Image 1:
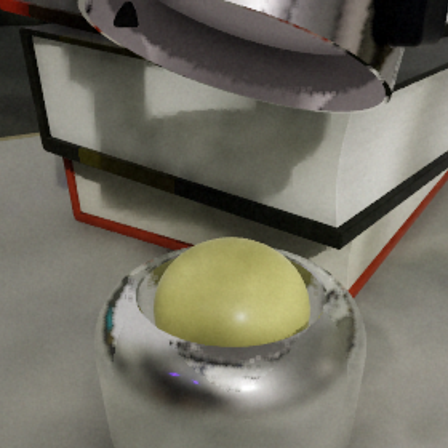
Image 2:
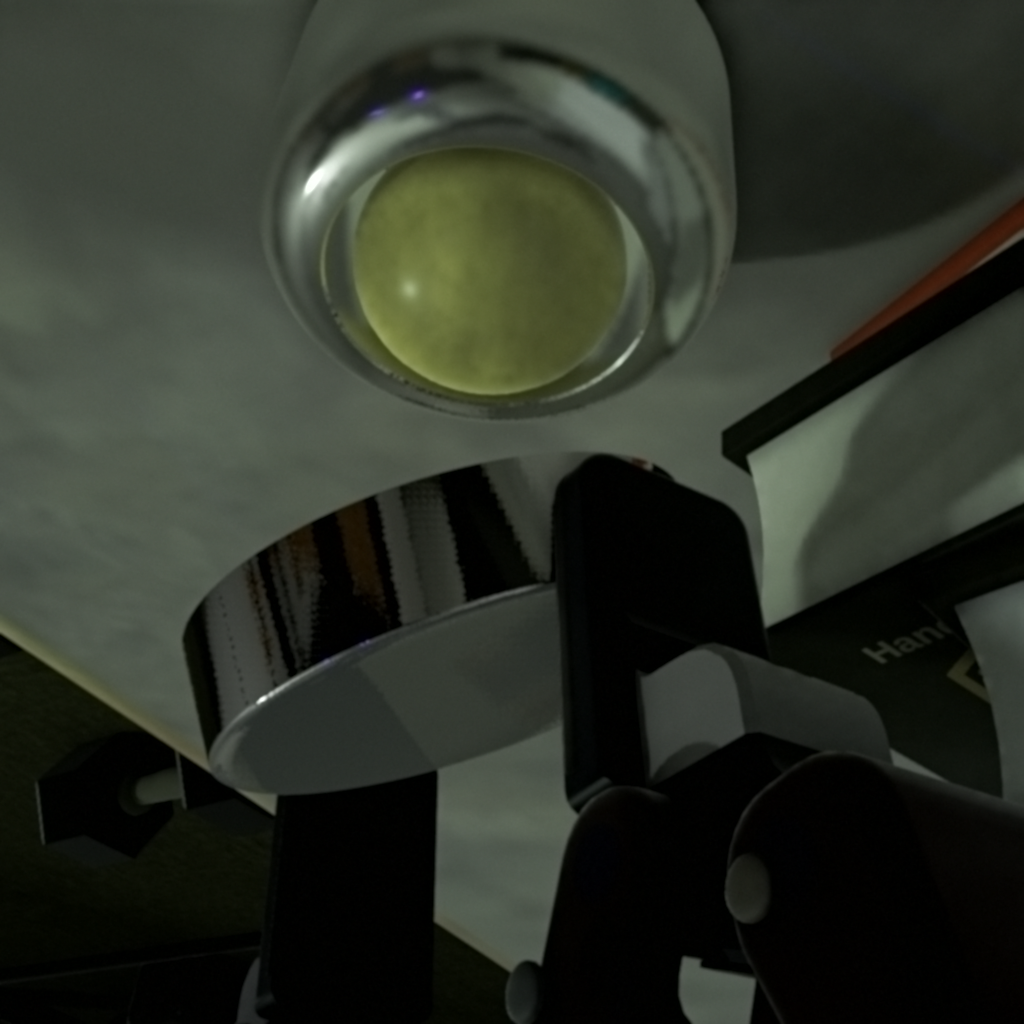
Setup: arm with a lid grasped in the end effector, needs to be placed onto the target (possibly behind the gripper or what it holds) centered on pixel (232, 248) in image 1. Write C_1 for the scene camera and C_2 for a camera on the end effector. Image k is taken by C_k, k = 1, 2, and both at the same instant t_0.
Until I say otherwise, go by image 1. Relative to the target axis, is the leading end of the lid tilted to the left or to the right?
Left
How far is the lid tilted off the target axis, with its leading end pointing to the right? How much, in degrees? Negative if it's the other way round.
-13
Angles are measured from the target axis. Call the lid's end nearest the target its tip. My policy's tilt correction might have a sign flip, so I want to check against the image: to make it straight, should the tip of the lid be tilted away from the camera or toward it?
The tip should be tilted away from the camera.
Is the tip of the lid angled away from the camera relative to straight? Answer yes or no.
no
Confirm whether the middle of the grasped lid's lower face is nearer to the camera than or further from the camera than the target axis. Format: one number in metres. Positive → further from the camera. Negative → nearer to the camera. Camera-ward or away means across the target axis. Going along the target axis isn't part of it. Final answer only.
-0.0004
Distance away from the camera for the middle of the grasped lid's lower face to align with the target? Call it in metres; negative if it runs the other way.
0.0004
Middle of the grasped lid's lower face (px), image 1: [239, 62]
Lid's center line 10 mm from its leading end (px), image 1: [251, 7]
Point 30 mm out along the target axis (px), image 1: [232, 121]
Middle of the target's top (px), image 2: [478, 346]
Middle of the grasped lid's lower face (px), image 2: [442, 587]
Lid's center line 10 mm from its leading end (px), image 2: [466, 662]
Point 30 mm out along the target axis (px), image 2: [455, 507]
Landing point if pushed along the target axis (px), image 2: [475, 354]
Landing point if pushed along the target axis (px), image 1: [238, 248]
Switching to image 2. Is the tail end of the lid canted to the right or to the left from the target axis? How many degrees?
25° right
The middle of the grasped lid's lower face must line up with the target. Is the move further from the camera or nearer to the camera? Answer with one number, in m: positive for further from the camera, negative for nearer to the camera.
-0.0016
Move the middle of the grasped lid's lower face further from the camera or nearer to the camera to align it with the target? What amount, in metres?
0.0016 m nearer
